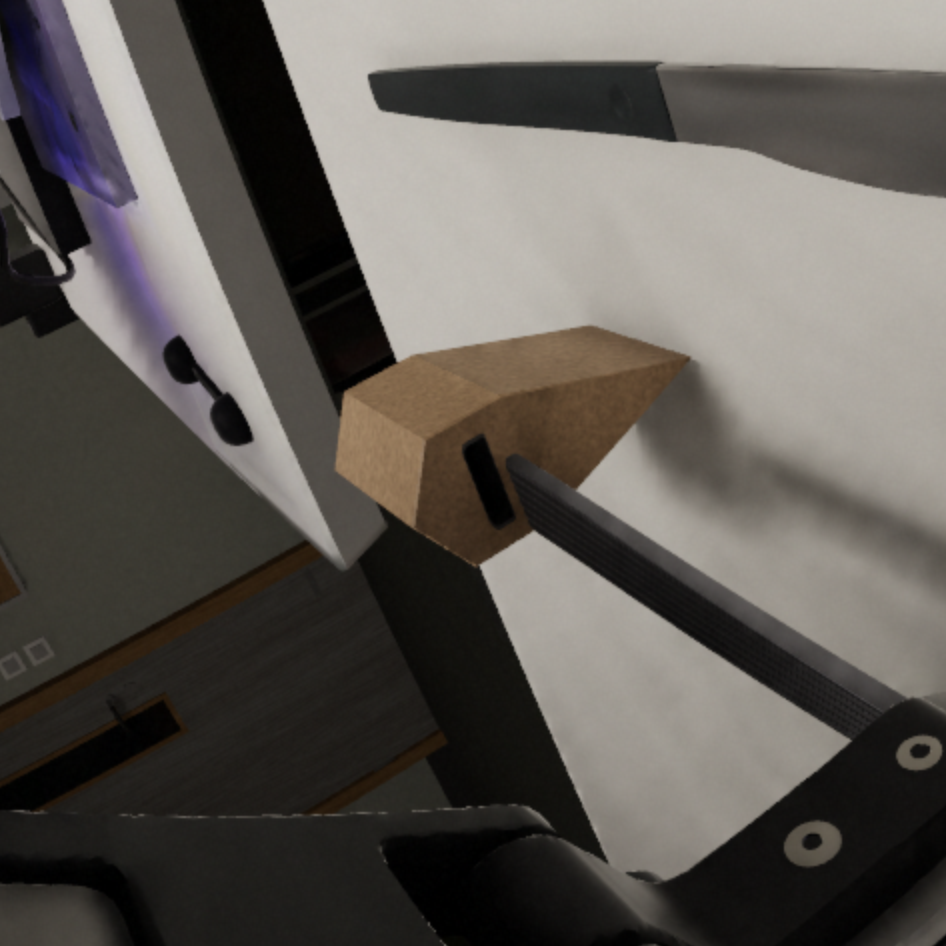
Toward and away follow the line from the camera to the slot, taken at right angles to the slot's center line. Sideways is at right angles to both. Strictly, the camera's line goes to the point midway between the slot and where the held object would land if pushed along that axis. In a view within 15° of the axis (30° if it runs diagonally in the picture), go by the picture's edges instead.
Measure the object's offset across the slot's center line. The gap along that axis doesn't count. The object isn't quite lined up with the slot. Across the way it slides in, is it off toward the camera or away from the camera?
away

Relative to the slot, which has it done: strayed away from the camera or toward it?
away

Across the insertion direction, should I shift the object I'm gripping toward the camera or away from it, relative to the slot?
I should shift it toward the camera.

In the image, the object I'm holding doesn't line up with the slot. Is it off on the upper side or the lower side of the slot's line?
upper

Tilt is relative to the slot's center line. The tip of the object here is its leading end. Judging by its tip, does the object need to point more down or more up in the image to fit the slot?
down
